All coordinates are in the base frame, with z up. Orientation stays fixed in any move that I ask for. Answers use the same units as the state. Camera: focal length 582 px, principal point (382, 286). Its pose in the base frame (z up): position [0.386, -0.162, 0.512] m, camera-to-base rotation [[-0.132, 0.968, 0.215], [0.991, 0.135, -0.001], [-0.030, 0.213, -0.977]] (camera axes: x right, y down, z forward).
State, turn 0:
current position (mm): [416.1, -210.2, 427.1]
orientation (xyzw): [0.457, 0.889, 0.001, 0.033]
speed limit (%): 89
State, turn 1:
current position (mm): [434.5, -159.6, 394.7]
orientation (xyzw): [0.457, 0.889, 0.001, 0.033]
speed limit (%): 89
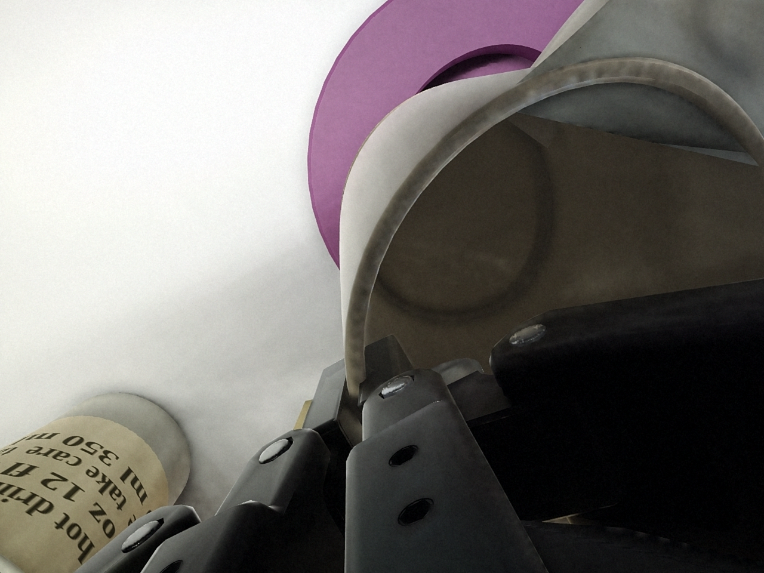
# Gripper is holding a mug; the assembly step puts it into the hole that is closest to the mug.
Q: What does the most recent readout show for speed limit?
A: 89%

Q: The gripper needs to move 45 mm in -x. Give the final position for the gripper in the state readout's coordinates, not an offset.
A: [389.5, -159.6, 394.7]

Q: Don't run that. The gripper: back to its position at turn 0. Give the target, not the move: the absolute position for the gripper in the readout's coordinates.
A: [416.1, -210.2, 427.1]
